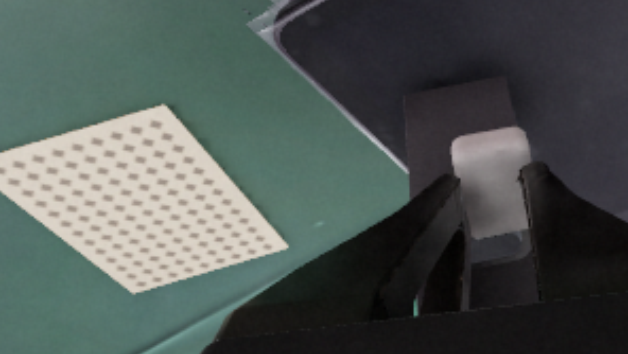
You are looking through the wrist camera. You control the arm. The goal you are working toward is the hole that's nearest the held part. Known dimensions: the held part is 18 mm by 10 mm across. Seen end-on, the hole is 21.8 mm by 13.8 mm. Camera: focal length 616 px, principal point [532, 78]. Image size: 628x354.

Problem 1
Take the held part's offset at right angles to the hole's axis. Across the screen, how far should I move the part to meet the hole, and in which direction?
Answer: 6.9 mm to the left
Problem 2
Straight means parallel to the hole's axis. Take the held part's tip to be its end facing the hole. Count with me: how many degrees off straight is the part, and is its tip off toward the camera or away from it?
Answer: 18 degrees, toward the camera.
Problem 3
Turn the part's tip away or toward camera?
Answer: away
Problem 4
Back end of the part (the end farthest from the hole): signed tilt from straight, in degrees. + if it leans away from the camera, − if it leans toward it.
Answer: 18°
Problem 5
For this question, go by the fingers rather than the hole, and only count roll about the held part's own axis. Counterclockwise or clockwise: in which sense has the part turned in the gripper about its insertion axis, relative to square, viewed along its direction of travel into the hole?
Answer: Counterclockwise
